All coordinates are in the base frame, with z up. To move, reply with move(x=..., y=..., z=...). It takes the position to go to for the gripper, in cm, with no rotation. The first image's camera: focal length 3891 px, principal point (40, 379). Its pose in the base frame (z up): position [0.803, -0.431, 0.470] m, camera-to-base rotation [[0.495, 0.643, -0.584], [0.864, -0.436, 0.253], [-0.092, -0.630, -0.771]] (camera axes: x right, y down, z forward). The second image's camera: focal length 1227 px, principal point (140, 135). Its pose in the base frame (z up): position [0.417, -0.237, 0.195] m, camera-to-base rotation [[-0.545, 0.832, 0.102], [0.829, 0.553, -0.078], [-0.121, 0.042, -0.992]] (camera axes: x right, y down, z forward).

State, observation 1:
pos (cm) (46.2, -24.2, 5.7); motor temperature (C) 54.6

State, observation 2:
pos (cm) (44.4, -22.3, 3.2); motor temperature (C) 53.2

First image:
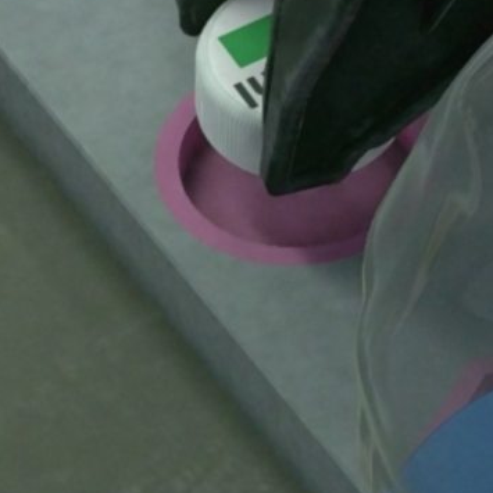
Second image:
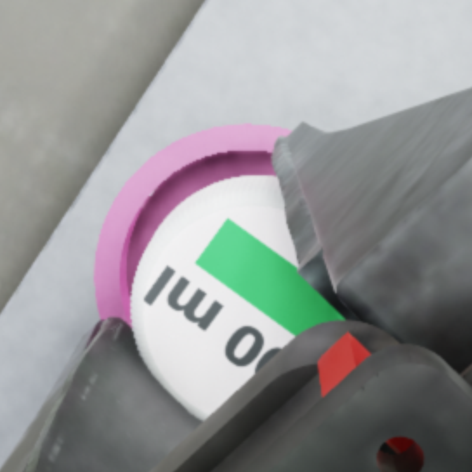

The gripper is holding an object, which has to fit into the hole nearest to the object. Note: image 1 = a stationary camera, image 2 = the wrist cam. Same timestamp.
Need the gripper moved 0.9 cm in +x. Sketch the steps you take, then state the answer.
Now at (44.4, -22.3, 3.2)
Move by (0.9, 0.0, 0.0)
x: 44.4 + 0.9 = 45.3
y: -22.3 + 0.0 = -22.3
z: 3.2 + 0.0 = 3.2
So: move(x=45.3, y=-22.3, z=3.2)
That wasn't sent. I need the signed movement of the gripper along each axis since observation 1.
(-1.8, 1.9, -2.5)
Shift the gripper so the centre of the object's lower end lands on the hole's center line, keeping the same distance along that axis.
move(x=44.5, y=-22.5, z=3.2)
